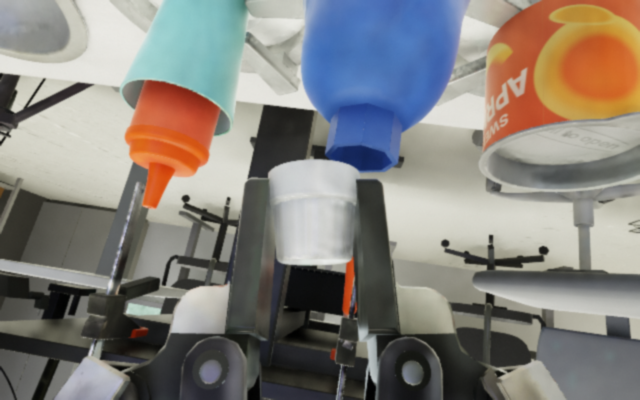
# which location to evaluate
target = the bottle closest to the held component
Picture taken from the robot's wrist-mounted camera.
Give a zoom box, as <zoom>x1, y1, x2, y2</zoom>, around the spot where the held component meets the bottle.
<zoom>170, 70, 450, 350</zoom>
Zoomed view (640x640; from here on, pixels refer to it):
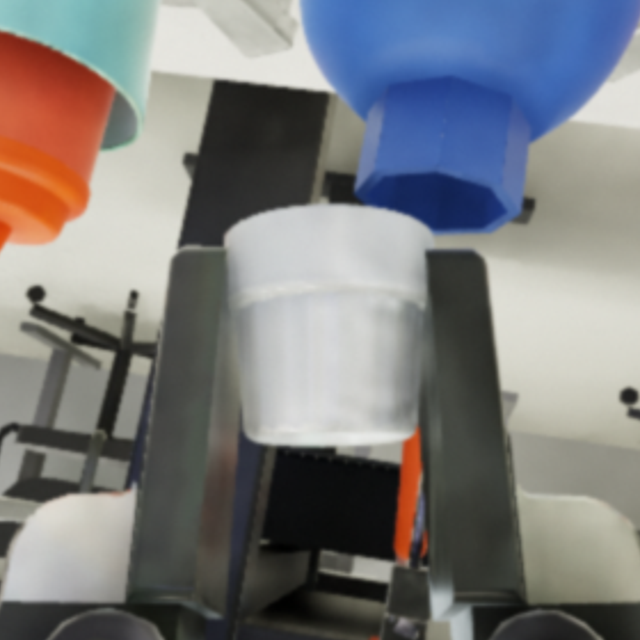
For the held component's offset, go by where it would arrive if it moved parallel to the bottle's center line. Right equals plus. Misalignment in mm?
-12 mm
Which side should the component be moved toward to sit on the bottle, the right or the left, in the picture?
right
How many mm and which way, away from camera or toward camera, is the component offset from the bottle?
2 mm away from the camera.
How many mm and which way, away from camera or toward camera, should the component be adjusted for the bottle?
2 mm toward the camera.
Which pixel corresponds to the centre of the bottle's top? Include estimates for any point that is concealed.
(436, 204)
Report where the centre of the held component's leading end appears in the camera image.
(328, 239)
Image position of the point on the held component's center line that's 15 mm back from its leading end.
(329, 364)
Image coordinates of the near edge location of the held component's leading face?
(328, 200)
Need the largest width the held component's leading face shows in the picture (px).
209
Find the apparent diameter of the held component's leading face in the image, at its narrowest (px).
69
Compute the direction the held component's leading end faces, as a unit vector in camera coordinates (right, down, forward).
[-0.01, -0.96, 0.26]
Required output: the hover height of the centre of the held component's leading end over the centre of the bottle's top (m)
0.006
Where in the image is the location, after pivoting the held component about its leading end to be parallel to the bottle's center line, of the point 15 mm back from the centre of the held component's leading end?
(307, 362)
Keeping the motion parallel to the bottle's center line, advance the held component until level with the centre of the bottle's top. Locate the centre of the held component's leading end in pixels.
(336, 195)
